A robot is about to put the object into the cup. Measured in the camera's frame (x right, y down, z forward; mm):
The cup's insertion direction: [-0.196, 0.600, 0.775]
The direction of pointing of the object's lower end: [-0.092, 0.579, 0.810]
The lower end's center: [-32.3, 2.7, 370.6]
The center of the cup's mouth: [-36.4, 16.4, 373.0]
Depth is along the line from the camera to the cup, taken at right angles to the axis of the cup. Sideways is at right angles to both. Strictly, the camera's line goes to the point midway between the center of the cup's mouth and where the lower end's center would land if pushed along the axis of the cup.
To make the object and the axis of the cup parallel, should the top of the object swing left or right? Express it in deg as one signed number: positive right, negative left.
6
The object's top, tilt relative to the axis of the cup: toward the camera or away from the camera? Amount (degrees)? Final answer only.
3° toward
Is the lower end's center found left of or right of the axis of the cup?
right
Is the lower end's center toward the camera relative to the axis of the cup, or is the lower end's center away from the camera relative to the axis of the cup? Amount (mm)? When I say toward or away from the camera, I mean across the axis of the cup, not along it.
9.5 mm away
